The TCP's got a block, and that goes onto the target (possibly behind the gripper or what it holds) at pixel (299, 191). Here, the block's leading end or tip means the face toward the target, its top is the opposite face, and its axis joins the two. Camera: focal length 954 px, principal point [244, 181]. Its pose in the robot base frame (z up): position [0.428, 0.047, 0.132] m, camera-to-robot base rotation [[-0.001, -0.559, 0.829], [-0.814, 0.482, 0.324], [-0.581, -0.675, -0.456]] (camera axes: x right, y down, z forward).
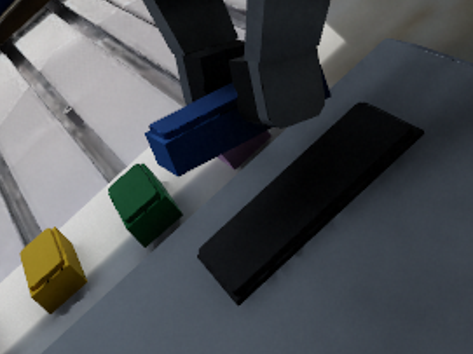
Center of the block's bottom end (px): [244, 130]
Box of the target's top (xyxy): [195, 99, 414, 294]
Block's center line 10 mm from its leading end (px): [231, 97]
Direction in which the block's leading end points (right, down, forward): [0.34, 0.86, 0.38]
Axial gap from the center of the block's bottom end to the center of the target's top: 16.6 mm
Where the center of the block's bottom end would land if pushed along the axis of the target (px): [279, 171]
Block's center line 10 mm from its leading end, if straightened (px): [222, 104]
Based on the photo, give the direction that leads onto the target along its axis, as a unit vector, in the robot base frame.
[0.00, 0.00, -1.00]
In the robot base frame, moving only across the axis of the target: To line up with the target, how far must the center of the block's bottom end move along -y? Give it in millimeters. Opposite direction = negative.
6.1
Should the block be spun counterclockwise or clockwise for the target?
Clockwise
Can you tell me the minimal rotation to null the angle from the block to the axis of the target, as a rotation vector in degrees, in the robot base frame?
[-15, -10, 0]
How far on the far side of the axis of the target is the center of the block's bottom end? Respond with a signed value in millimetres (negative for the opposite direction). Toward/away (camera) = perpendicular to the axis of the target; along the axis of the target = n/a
15.7
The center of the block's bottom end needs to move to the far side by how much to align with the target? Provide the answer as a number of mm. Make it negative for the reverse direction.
-15.7
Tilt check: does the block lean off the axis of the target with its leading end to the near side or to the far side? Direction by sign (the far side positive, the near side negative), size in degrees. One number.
-5
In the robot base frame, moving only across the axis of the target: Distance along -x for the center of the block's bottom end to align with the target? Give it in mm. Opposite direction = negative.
14.5
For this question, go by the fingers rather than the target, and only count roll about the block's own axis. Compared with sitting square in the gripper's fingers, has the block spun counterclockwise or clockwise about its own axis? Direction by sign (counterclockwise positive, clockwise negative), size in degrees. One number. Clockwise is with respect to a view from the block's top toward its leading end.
-8
